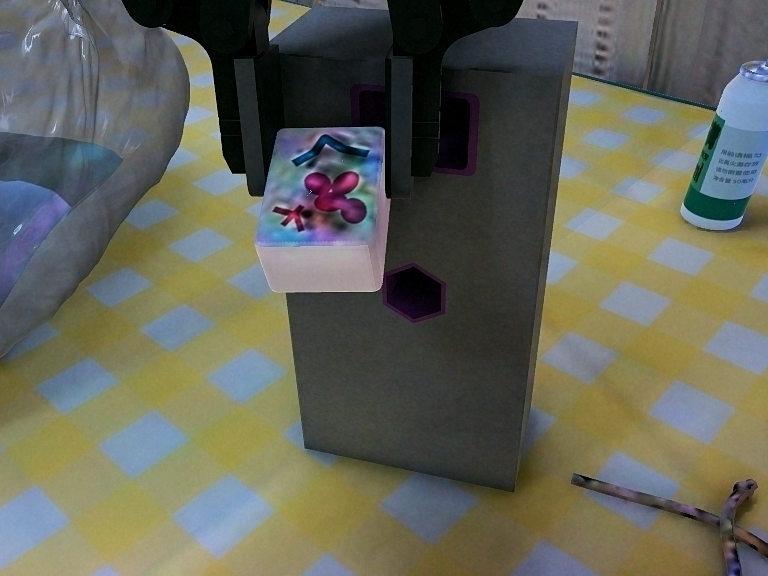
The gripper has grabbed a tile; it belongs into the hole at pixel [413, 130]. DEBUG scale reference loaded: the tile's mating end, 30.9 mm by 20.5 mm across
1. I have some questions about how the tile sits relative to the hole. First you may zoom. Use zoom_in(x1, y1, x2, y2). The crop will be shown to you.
zoom_in(150, 0, 530, 380)
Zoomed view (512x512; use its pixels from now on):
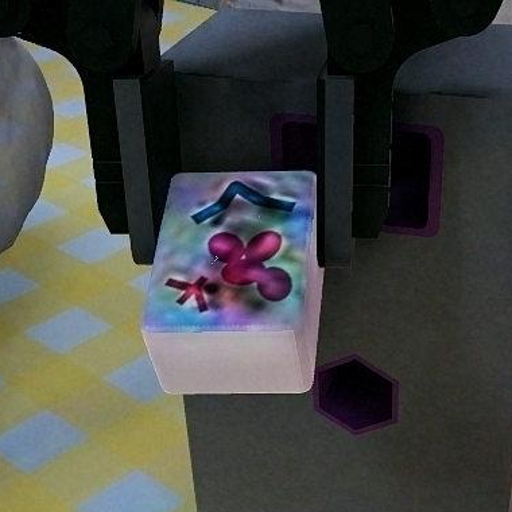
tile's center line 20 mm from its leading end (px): (239, 275)
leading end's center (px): (251, 205)
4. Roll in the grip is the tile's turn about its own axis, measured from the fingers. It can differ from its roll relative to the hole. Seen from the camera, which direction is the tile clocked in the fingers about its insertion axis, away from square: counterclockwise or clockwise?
counterclockwise
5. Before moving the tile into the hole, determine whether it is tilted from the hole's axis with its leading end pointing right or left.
left
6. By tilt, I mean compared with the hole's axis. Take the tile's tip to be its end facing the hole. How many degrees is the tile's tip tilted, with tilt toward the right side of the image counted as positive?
-10.9°
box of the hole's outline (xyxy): [281, 120, 431, 229]
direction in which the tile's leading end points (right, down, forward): [0.08, -0.80, 0.59]
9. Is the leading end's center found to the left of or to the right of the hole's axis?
left
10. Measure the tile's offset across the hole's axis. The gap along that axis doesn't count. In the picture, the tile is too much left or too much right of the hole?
Too much left
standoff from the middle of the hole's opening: 9.3 mm
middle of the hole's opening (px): (355, 175)
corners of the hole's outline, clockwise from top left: (281, 120), (431, 133), (427, 229), (285, 214)
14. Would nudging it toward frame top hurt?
No
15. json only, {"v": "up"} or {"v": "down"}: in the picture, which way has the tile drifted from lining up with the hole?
{"v": "down"}
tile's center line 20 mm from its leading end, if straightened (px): (217, 248)
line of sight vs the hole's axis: 27.8°
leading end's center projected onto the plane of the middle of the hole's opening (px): (265, 186)
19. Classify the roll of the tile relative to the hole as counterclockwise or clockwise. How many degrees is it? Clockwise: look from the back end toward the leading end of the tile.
1.0° counterclockwise
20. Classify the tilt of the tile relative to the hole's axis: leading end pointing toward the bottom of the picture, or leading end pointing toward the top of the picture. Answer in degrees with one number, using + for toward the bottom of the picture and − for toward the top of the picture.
-17.4
